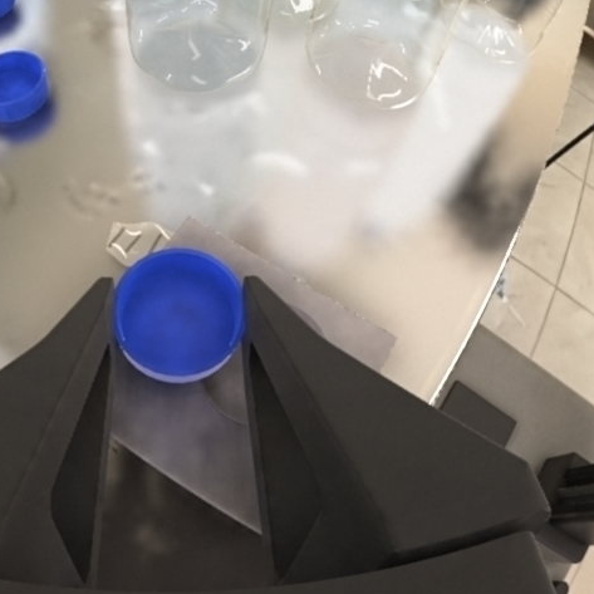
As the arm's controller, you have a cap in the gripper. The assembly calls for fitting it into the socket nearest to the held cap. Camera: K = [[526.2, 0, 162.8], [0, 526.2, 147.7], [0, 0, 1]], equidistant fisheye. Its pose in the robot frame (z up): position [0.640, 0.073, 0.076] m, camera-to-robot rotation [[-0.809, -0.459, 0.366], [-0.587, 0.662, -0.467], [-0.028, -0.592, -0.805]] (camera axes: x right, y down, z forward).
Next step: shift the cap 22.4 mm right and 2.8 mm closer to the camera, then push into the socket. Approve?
Yes. It's already straight, so go ahead.
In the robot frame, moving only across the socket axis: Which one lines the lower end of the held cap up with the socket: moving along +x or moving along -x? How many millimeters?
-x, 22.1 mm
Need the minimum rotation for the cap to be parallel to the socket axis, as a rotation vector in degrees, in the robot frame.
[1, 2, 0]
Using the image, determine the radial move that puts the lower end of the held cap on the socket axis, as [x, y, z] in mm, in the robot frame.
[-22.1, -4.4, 0.0]
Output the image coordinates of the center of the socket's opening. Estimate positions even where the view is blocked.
(265, 361)
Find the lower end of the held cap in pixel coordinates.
(178, 323)
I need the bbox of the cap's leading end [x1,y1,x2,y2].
[116, 266, 239, 383]
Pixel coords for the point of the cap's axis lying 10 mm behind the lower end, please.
(178, 311)
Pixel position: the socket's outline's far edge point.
(280, 300)
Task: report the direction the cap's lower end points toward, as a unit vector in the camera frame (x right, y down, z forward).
[0.01, 0.57, 0.82]
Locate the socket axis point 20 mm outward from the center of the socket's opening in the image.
(280, 339)
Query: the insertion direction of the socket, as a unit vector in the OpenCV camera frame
[0.03, 0.59, 0.81]
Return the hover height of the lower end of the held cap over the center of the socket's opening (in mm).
3.0 mm
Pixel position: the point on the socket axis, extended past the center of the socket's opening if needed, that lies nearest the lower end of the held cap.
(267, 358)
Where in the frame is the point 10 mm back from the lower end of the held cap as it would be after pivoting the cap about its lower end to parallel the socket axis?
(178, 309)
